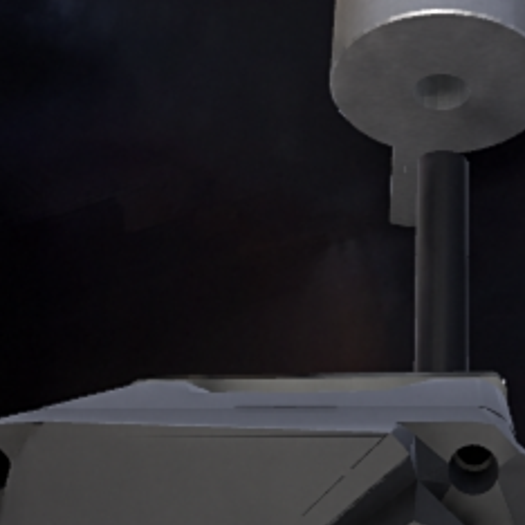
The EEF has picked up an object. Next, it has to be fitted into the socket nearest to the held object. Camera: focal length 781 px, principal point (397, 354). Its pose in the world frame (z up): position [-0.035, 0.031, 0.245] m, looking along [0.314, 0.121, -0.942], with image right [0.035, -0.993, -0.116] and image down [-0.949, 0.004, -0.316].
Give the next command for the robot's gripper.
Tilt the object's tail end 5° to the near side, pivoting on its leading end. Then slide it straight in.
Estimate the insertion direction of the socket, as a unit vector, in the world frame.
[1.00, 0.00, 0.00]
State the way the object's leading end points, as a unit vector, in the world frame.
[1.00, 0.00, 0.09]
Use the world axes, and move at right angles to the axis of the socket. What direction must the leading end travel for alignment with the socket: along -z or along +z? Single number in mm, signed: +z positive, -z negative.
0.0
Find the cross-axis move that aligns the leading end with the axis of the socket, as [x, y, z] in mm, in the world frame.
[0.0, 0.7, 0.0]
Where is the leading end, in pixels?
(442, 162)
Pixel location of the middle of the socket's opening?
(441, 92)
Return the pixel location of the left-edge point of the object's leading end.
(417, 162)
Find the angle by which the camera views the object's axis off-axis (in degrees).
63
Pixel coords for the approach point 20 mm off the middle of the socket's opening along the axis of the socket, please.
(439, 160)
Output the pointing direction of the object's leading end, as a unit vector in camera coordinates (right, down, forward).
[0.02, -0.97, 0.23]
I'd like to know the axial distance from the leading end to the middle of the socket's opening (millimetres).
20.4
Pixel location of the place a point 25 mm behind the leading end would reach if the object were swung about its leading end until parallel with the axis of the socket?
(440, 253)
